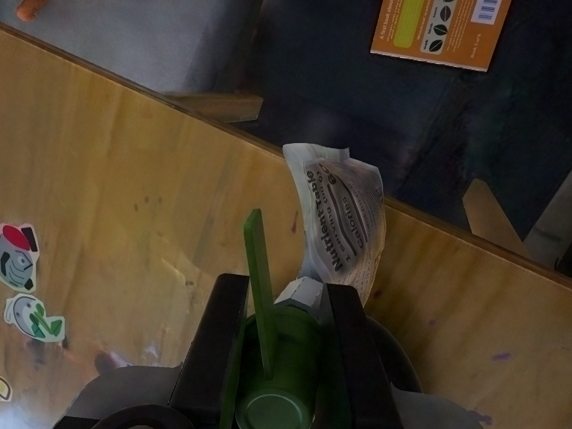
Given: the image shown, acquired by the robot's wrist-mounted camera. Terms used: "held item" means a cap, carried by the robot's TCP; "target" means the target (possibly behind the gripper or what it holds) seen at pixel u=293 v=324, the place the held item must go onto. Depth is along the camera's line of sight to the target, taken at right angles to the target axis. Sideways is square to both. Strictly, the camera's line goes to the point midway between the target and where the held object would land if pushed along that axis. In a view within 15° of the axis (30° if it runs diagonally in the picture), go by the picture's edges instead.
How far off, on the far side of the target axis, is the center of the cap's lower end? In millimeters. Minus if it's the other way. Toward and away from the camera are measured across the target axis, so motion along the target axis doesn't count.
2.2
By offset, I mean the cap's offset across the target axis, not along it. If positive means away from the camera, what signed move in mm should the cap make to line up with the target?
-2.2 mm
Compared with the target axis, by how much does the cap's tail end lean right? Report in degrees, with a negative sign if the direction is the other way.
13
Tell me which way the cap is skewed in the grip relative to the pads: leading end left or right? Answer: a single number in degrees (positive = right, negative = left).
5
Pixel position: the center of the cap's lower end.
(283, 342)
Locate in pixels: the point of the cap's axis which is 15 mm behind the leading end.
(275, 395)
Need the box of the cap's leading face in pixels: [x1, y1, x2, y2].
[241, 304, 326, 378]
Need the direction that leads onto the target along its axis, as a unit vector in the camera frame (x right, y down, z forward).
[0.32, -0.23, 0.92]
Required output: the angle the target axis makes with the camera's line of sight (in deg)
35
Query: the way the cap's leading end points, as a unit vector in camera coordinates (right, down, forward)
[0.09, -0.29, 0.95]
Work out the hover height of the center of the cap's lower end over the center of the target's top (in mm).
4.2
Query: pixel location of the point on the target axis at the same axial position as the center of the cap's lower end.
(287, 334)
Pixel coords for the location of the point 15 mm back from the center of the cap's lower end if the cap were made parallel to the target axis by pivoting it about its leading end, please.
(256, 389)
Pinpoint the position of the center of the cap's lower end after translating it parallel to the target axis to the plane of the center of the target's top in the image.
(289, 332)
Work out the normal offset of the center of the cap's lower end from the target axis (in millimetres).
2.2
